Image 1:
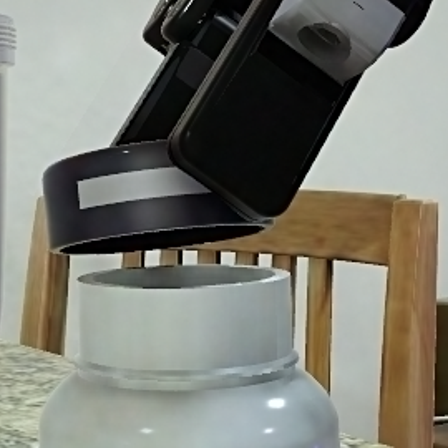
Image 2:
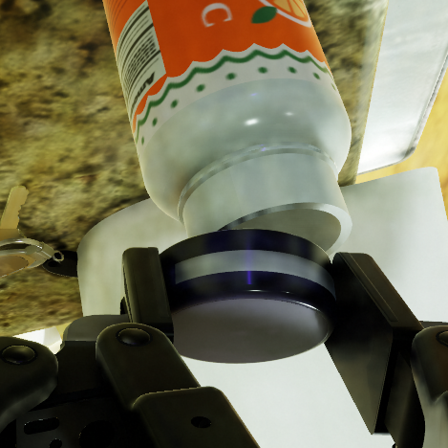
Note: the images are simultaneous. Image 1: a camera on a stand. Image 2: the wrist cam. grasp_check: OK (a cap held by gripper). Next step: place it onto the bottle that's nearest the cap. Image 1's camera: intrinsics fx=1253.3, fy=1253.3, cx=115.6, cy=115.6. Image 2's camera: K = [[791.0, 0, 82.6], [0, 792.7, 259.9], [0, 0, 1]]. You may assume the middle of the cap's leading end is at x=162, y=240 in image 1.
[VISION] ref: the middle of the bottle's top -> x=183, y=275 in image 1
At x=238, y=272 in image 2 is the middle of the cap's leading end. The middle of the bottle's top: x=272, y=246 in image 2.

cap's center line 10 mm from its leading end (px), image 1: x=155, y=184
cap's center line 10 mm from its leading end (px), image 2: x=240, y=313
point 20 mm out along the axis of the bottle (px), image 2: x=296, y=326
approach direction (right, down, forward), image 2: [-0.15, -0.87, 0.47]
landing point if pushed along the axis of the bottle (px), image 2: x=232, y=251
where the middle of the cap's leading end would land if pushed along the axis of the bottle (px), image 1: x=162, y=270
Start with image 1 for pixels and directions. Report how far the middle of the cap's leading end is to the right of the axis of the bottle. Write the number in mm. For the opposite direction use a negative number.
-3
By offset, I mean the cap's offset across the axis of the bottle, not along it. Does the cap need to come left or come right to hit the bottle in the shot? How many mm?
Right, 3 mm
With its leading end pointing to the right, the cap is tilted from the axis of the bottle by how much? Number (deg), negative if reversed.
+5
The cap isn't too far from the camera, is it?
Yes, it is.
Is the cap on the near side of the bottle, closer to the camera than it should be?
No
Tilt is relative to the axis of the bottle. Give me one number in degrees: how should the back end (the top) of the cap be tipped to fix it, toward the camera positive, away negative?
+10°
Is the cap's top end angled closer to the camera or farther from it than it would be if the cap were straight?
It's angled farther from the camera.
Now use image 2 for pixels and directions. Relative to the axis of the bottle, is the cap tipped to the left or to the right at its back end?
left
